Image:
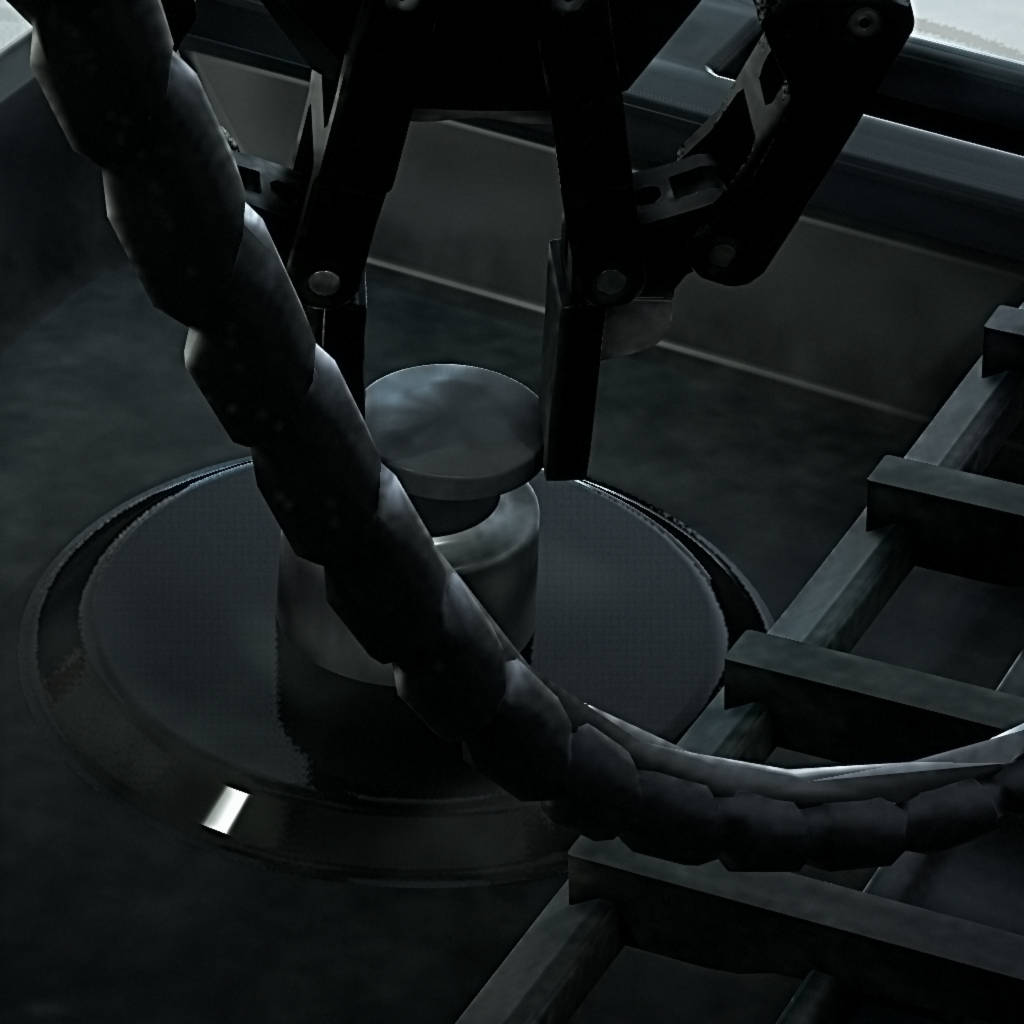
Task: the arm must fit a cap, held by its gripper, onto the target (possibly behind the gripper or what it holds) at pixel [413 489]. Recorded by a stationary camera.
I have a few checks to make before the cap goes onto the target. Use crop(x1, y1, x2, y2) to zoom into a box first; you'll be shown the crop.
crop(230, 260, 660, 690)
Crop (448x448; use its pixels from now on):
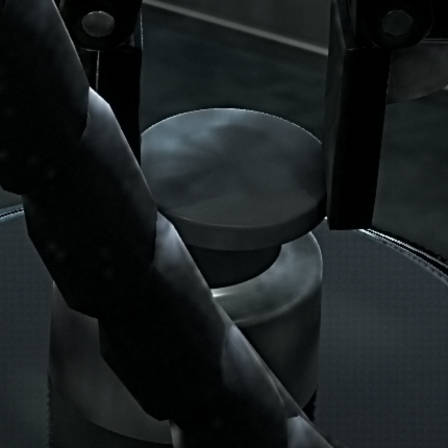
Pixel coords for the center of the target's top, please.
(190, 239)
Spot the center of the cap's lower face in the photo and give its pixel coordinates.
(229, 193)
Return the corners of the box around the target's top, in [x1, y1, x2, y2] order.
[93, 188, 287, 292]
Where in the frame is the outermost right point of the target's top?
(288, 245)
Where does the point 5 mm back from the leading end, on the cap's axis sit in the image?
(230, 168)
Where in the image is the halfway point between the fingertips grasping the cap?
(230, 200)
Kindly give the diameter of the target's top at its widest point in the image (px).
195
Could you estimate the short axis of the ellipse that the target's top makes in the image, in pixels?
104
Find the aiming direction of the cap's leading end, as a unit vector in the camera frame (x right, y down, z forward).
[-0.06, 0.81, 0.59]
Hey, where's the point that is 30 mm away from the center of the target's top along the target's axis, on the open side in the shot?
(199, 83)
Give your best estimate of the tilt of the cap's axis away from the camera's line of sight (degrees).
54.9
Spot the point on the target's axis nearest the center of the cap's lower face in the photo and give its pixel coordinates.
(192, 199)
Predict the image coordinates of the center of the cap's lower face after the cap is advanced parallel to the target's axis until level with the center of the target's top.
(226, 232)
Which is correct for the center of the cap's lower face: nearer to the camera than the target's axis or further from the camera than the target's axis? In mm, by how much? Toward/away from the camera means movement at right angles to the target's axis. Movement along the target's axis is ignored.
3 mm further
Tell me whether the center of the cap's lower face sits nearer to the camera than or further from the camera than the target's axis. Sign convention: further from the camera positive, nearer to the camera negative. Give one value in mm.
3
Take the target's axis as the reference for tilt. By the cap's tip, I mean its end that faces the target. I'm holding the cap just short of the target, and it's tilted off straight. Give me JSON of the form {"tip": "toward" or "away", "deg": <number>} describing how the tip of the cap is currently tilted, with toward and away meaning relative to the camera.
{"tip": "away", "deg": 3.6}
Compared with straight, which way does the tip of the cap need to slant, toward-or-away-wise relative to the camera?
Toward the camera
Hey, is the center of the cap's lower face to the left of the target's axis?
no
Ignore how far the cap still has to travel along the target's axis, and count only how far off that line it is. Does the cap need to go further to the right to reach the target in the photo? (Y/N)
N
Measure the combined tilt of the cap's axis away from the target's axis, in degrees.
3.6
